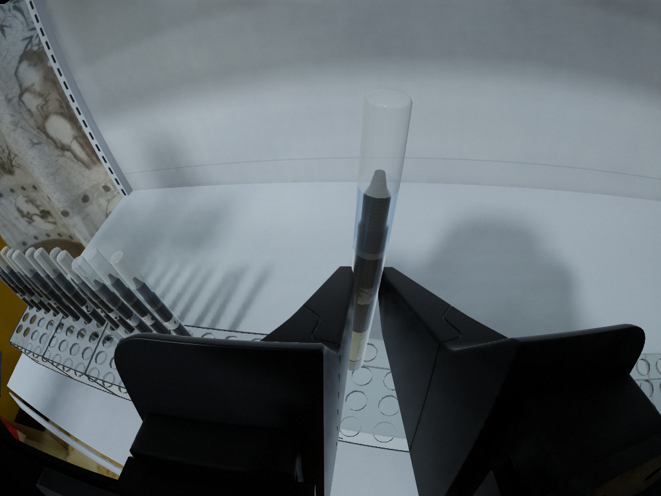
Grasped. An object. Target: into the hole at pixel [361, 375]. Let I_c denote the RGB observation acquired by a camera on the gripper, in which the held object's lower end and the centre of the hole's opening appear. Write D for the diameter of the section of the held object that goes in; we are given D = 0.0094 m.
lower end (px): (352, 363)
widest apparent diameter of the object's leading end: 20 px
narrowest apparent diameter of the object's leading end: 18 px
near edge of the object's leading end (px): (355, 371)
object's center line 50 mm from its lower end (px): (361, 311)
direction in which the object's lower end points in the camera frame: [0.00, 0.66, 0.75]
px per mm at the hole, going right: 1.7
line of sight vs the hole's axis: 22 degrees
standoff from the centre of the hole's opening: 0.032 m
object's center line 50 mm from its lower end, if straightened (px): (337, 309)
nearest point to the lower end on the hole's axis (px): (355, 352)
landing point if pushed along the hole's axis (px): (359, 384)
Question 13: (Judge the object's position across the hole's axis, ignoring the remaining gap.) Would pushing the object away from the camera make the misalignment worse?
No
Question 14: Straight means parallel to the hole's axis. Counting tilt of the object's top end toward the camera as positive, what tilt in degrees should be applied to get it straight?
-4°
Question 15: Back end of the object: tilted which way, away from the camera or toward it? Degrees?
Toward the camera, 4°
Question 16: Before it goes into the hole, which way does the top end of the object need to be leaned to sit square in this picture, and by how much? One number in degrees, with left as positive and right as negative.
10°
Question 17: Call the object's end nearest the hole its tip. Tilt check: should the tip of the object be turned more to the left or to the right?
right
